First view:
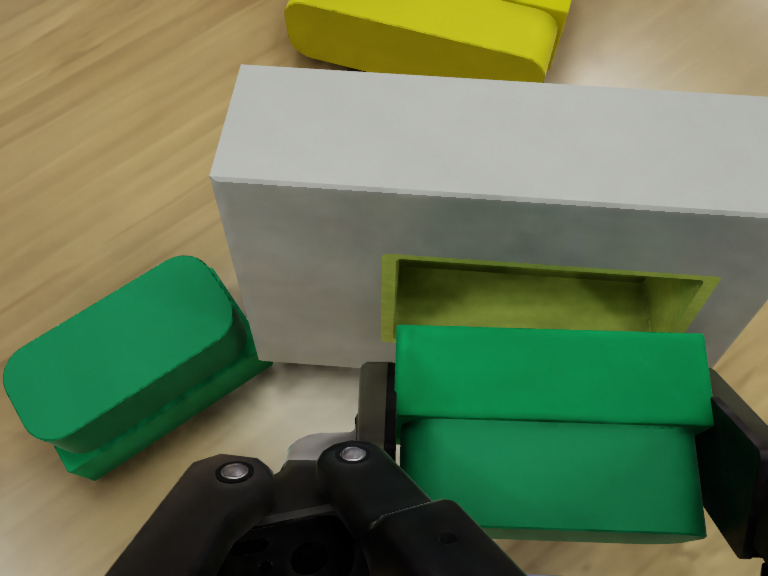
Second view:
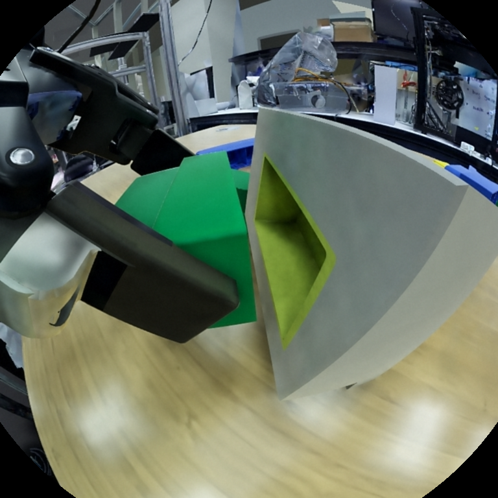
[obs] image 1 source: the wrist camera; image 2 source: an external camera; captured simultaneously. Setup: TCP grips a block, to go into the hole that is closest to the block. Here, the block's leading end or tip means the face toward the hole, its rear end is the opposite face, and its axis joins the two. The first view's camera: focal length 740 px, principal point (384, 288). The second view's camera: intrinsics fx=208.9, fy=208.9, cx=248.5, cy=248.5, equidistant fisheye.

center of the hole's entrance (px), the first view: (534, 312)
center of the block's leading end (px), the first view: (536, 351)
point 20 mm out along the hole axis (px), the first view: (538, 388)
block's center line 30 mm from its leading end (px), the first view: (542, 489)
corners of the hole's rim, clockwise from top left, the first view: (396, 258), (705, 280), (653, 358), (392, 339)
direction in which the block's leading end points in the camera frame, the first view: [0.03, -0.92, 0.38]
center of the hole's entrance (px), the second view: (273, 229)
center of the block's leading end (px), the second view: (237, 215)
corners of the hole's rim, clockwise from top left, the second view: (264, 155), (327, 254), (283, 340), (254, 220)
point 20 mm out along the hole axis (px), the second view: (216, 227)
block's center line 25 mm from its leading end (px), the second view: (166, 228)
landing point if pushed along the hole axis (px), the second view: (275, 217)
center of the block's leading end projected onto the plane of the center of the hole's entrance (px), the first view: (534, 302)

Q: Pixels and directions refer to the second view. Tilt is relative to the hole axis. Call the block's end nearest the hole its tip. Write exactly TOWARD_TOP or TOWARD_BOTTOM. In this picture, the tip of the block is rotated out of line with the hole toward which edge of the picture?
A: TOWARD_TOP

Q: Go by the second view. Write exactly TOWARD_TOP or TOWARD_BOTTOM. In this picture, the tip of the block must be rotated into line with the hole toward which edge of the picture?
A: TOWARD_BOTTOM

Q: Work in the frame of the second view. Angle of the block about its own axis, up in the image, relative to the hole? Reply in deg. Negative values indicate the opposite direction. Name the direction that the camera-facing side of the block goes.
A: 1

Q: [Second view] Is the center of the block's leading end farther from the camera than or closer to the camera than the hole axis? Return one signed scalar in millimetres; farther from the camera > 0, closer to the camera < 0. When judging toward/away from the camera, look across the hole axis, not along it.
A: -2

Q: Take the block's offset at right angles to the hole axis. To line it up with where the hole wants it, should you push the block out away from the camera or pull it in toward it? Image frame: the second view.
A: Push out

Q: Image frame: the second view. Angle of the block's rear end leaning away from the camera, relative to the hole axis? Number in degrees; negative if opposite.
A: 4
